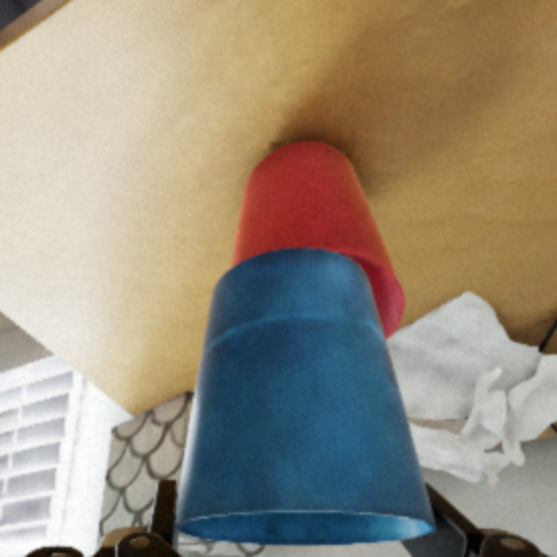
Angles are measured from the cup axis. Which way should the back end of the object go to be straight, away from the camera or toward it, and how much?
Toward the camera, 8 degrees.
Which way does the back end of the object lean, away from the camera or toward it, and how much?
Away from the camera, 8 degrees.
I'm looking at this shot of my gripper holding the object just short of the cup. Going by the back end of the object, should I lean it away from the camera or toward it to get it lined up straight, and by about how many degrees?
Toward the camera, 8°
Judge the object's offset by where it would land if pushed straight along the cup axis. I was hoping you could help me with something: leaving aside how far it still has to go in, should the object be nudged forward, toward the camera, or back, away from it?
back
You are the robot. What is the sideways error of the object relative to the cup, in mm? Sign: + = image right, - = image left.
-8 mm
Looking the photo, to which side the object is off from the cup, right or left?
Left
